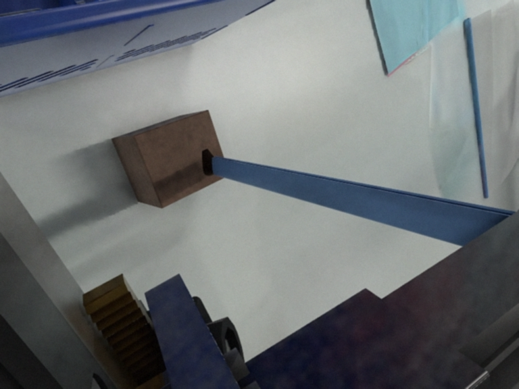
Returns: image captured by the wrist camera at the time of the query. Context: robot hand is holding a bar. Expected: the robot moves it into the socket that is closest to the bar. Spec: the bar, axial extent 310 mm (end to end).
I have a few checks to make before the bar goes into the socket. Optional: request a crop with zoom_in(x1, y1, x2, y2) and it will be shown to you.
zoom_in(180, 120, 280, 220)
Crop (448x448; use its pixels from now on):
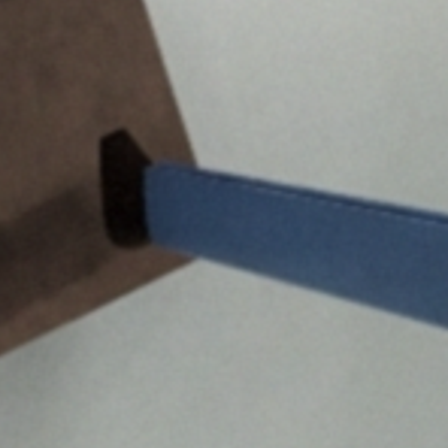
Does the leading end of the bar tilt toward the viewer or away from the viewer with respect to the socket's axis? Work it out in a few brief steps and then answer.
Leading end at [165, 205]
50 mm back along its center line: [353, 249]
If it were straight, that would be at [385, 213]
The difference has a component of 29.2 px toward the viewer
At about 6.5 px/mm, that's 29.2 / 6.5 = 4.5 mm
Its back end leans asin(4.5 / 50) = 5° that way, so its leading end points away from the viewer
=> away
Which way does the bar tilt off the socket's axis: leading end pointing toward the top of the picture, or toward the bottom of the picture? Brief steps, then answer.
Leading end at [165, 205]
50 mm back along its center line: [353, 249]
If it were straight, that would be at [385, 213]
The difference has a component of 36.5 px toward the bottom of the picture
At about 8.4 px/mm, that's 36.5 / 8.4 = 4.3 mm
Its back end leans asin(4.3 / 50) = 5° that way, so its leading end points toward the top of the picture
=> up
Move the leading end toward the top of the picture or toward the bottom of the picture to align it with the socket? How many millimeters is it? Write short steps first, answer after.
Leading end at [165, 205], socket at [131, 189]
Gap along the axis ≈ 9.7 mm
Pushed straight in, it lands at [130, 203]
Its miss has a component of 14.7 px toward the bottom of the picture
Scale that way ≈ 6.71 px/mm
Offset = 14.7 / 6.71 = 2.2 mm
=> up, 2.2 mm
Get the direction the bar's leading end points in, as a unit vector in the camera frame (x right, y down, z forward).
[-0.55, -0.17, 0.82]
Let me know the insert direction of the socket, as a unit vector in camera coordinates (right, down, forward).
[-0.62, -0.08, 0.78]
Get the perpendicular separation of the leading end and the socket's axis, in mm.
2.2 mm
